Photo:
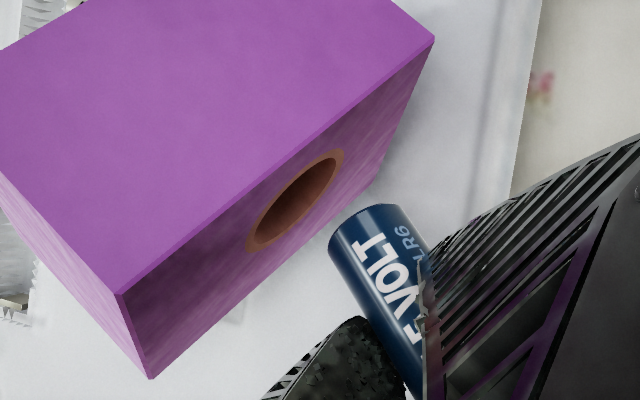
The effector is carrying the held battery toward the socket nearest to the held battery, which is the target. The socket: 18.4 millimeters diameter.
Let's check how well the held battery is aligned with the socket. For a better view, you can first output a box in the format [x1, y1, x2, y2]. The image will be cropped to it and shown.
[200, 100, 470, 370]
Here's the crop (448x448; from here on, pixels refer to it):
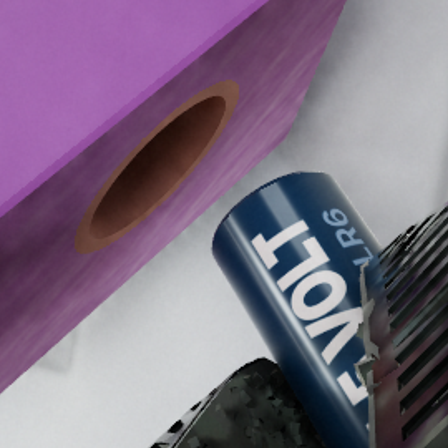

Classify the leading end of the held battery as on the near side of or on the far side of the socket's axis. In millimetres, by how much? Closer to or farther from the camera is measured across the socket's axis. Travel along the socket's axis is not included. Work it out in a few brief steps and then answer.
Leading end at (271,214), socket at (159,168)
Gap along the axis ≈ 10.6 mm
Pushed straight in, it lands at (194,142)
Its miss has a component of 8.1 px to the far side
Scale that way ≈ 2.52 px/mm
Offset = 8.1 / 2.52 = 3.2 mm
Answer: Far side, 3.2 mm

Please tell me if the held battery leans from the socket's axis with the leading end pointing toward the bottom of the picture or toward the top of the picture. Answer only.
Up

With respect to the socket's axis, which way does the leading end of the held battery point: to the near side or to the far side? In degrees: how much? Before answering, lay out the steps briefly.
If it were straight, the held battery would be seen about 81° from end-on
It's seen about 63° from end-on
Its back end leans 81 - 63 = 18° to the near side, so its leading end points to the far side
Answer: Far side, 18°

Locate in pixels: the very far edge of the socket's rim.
(176,182)

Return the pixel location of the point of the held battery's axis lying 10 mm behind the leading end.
(323,295)

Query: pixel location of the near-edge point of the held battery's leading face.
(251,186)

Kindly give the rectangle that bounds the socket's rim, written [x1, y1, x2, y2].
[89, 96, 225, 239]

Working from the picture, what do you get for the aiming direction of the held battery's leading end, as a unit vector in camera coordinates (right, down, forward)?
[-0.45, -0.73, 0.51]

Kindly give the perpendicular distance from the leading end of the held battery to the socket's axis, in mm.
5.3 mm

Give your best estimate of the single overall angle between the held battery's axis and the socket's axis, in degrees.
22°
